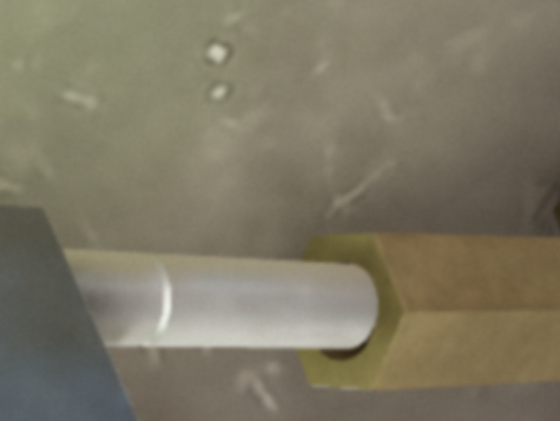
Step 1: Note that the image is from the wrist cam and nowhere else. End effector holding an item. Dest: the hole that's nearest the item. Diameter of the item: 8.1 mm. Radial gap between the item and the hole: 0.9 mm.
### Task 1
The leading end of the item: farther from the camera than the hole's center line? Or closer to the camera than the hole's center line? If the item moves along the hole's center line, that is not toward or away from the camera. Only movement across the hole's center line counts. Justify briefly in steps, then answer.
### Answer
Leading end at [353, 306], hole at [340, 311]
Gap along the axis ≈ 4.2 mm
Pushed straight in, it lands at [385, 306]
Its miss has a component of 45.1 px closer to the camera
Scale that way ≈ 7.19 px/mm
Offset = 45.1 / 7.19 = 6.3 mm
So: Closer
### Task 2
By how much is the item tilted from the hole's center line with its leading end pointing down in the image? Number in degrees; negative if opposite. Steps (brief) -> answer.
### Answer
Leading end at [353, 306]
20 mm back along its center line: [187, 301]
If it were straight, that would be at [190, 307]
The difference has a component of 6.5 px up in the image
At about 11.39 px/mm, that's 6.5 / 11.39 = 0.6 mm
Its tail end leans asin(0.6 / 20) = 2° that way, so its leading end points down in the image
So: +2
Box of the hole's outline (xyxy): [306, 261, 375, 360]
